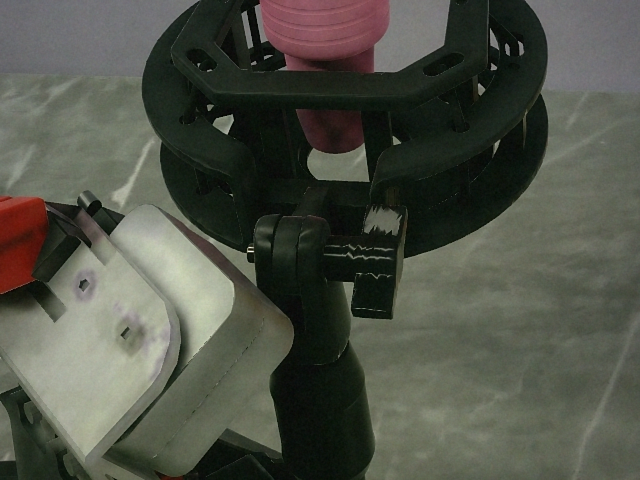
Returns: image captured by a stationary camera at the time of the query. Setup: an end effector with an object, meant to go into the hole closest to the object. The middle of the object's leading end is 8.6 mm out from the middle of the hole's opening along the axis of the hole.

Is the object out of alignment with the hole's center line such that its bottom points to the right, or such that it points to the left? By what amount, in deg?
left, 1.4°

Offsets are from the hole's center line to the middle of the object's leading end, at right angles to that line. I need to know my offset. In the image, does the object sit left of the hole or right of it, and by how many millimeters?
Left of it, 4.0 mm

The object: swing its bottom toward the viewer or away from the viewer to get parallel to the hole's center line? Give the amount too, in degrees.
away, 0.5°

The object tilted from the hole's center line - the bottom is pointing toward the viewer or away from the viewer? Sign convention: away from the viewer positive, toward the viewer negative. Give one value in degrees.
-0.5

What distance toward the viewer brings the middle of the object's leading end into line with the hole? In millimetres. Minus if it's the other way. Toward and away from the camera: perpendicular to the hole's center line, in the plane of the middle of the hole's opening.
-6.1

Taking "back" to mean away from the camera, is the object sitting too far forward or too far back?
too far forward

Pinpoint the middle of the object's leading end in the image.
(337, 137)

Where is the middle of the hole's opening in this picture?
(353, 146)

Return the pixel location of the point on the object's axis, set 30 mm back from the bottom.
(328, 43)

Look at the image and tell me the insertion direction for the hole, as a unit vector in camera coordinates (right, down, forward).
[0.11, 0.73, 0.67]

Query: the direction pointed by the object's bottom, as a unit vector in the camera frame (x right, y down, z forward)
[0.08, 0.74, 0.66]

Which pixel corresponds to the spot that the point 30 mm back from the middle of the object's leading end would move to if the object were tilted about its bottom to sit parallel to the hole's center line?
(326, 44)

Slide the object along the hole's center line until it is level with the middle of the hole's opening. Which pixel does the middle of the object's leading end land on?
(340, 162)
